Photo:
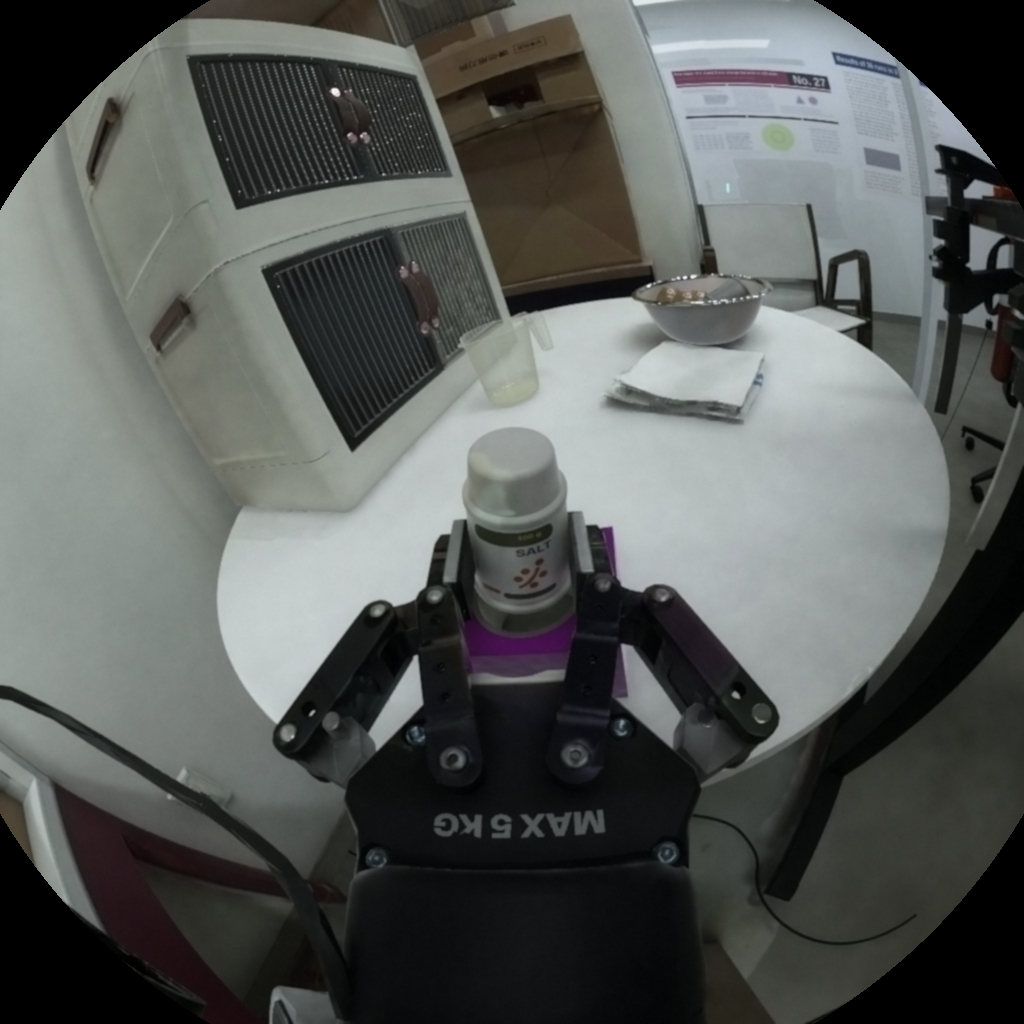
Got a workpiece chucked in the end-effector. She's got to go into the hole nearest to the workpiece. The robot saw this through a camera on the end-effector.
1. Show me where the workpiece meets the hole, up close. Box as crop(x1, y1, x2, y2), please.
crop(330, 370, 620, 660)
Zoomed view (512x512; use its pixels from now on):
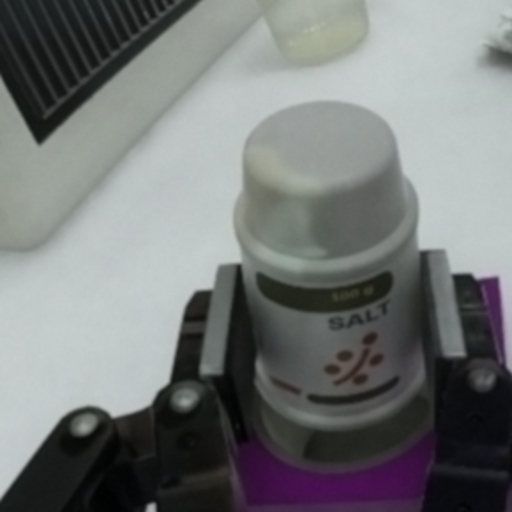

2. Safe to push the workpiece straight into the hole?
No. Tilt the workpiece's upper end 10° left and 7° away from the camera, pivoting on its lower end. Then slide it straight in.
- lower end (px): (340, 358)
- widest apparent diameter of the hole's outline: 189 px
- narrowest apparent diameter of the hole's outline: 139 px
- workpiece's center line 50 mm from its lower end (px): (326, 205)
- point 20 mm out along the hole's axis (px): (329, 332)
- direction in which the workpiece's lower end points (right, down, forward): [0.08, 0.73, 0.68]
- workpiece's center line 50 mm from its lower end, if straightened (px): (278, 202)
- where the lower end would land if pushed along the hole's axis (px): (350, 382)
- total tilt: 12°
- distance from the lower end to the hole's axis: 0.04 cm
